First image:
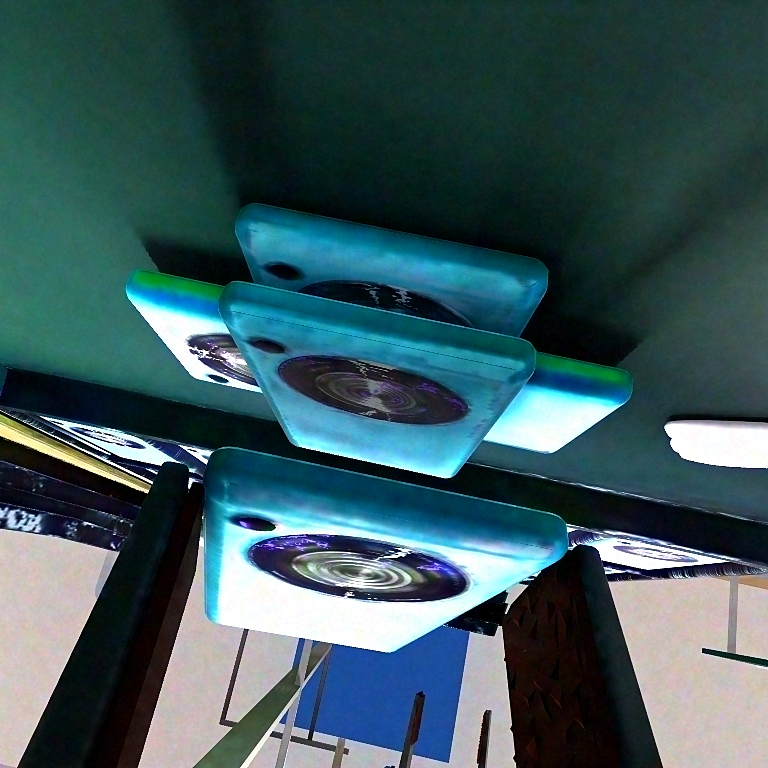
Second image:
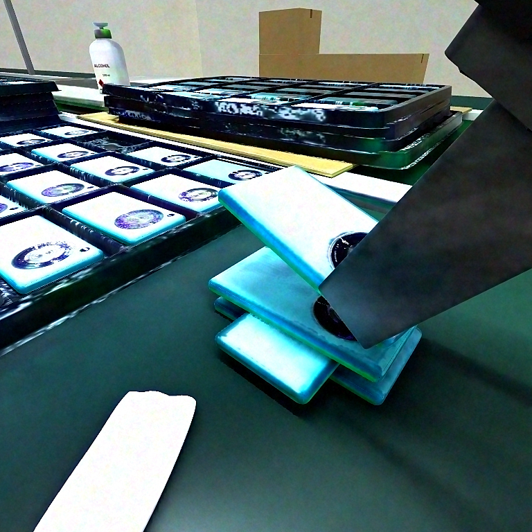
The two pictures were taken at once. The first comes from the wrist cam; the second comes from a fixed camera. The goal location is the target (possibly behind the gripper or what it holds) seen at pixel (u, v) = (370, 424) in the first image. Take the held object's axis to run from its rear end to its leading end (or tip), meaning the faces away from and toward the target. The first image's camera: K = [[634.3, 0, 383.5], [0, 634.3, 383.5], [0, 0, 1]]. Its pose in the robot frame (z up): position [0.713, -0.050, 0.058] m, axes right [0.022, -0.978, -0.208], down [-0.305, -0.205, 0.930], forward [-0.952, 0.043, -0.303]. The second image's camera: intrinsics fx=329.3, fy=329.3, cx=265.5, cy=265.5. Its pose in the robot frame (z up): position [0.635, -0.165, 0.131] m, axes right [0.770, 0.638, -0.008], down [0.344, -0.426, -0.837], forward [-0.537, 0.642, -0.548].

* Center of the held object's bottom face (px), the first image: (338, 568)
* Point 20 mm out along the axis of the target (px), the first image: (352, 505)
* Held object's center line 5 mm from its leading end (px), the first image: (334, 591)
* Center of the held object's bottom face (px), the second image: (327, 240)
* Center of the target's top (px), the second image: (309, 291)
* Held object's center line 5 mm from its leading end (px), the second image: (329, 232)
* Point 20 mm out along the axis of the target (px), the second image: (311, 260)
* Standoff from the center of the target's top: 34.5 mm
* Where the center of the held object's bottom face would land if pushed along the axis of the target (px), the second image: (321, 297)
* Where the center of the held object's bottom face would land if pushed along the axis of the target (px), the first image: (372, 417)

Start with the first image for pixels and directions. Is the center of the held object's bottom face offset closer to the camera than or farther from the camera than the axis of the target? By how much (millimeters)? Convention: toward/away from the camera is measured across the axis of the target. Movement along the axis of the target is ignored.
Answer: Closer, 7.6 mm

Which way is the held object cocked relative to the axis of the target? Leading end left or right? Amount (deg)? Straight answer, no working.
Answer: Left, 4 degrees

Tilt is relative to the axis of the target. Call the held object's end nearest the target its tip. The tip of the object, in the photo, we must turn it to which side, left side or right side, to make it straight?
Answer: right

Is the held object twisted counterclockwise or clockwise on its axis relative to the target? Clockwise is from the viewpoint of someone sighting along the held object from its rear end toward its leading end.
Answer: Clockwise

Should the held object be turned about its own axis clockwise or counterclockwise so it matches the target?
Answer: Counterclockwise

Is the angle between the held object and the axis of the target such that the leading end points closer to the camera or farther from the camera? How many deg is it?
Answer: Farther, 14 degrees

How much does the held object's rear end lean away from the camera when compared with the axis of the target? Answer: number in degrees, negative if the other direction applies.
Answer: -14

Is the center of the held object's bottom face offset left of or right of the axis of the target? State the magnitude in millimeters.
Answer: Right, 0.1 mm

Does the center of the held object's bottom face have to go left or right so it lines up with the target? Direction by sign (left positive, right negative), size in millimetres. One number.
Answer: 0.1
